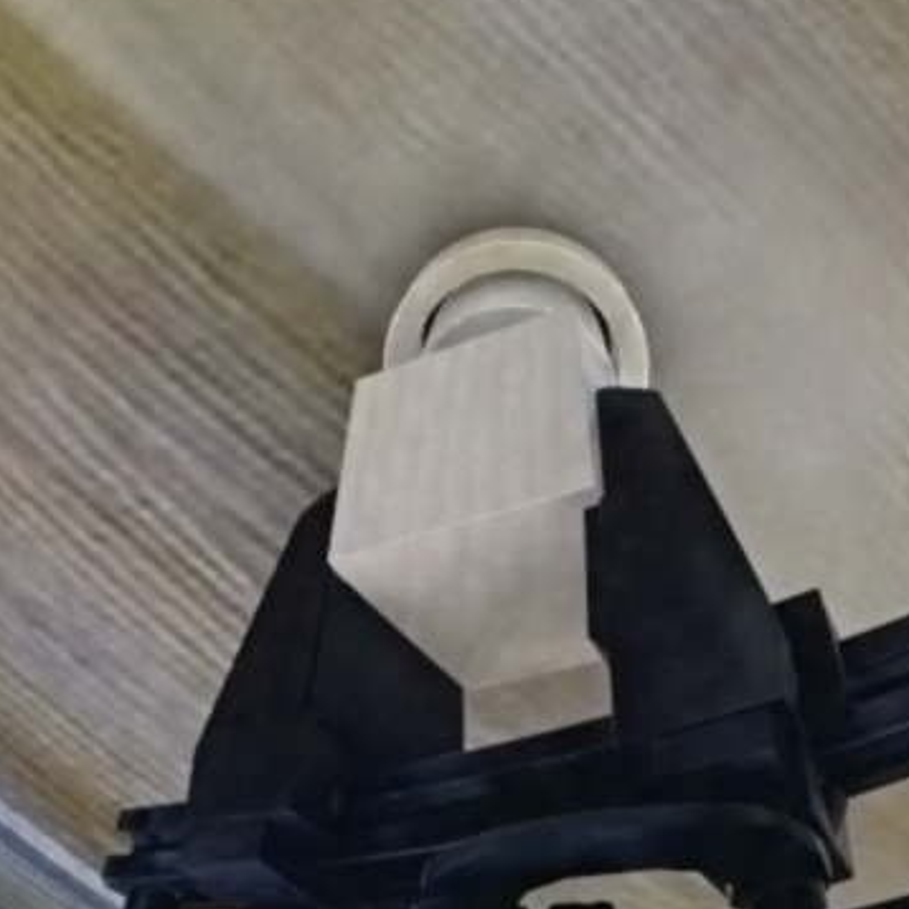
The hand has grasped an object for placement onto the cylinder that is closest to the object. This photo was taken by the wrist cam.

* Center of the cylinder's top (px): [514, 406]
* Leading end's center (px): [508, 423]
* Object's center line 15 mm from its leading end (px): [510, 509]
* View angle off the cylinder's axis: 19.0 degrees
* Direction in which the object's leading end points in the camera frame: [0.01, -0.58, 0.81]
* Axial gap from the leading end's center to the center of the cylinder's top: 8.5 mm
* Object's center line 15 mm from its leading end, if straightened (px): [505, 468]
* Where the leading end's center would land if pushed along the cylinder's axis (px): [509, 402]
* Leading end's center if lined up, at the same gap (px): [513, 427]
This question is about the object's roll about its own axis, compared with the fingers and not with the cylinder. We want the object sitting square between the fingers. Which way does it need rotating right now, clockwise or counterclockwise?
It needs rotating counterclockwise, by 4.7°.
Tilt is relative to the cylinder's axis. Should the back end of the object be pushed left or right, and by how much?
Left, 2.8°
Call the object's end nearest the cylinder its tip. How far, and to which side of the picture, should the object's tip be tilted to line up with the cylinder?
2.8° to the right
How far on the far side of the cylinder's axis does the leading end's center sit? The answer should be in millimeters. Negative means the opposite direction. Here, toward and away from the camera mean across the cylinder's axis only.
-0.5
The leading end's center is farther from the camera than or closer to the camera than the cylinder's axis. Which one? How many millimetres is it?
0.5 mm closer
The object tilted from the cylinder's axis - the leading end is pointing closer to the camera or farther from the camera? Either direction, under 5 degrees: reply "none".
Closer
